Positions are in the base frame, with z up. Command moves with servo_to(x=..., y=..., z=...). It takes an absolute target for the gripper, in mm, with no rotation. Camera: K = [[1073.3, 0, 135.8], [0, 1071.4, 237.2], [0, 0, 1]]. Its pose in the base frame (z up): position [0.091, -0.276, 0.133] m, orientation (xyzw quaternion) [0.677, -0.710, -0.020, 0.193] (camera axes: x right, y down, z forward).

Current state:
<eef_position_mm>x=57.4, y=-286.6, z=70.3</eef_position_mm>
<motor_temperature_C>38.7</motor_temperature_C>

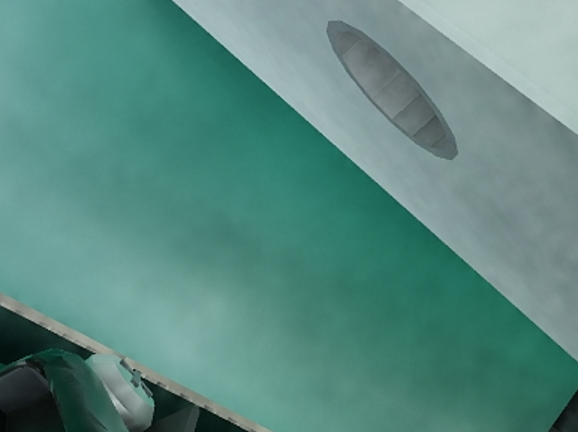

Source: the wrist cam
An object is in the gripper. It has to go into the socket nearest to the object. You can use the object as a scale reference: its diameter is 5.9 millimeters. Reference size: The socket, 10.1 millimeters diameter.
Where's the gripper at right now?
x=57.4, y=-286.6, z=70.3
